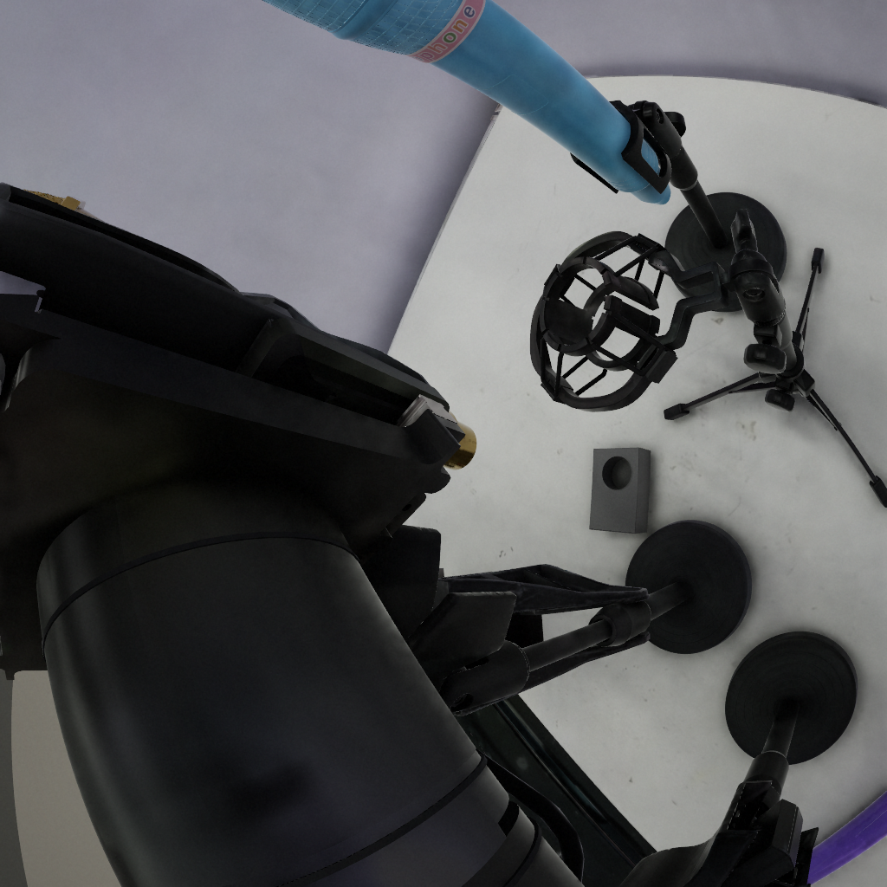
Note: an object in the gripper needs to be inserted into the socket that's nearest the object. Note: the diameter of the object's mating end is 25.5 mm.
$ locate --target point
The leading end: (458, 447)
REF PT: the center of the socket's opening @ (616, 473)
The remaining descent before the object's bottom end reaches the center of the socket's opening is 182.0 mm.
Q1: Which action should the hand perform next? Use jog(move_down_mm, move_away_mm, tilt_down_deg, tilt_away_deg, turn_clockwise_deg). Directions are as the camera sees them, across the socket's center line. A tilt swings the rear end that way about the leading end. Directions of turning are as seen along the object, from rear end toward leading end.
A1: jog(1.1, -1.5, 9, 9, 0)
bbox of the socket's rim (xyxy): [602, 456, 631, 489]
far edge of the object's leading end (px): (440, 444)
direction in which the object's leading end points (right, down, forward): [0.61, 0.25, 0.75]
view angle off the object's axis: 39°
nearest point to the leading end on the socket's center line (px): (459, 449)
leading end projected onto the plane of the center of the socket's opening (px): (615, 471)
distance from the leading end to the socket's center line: 1.9 mm
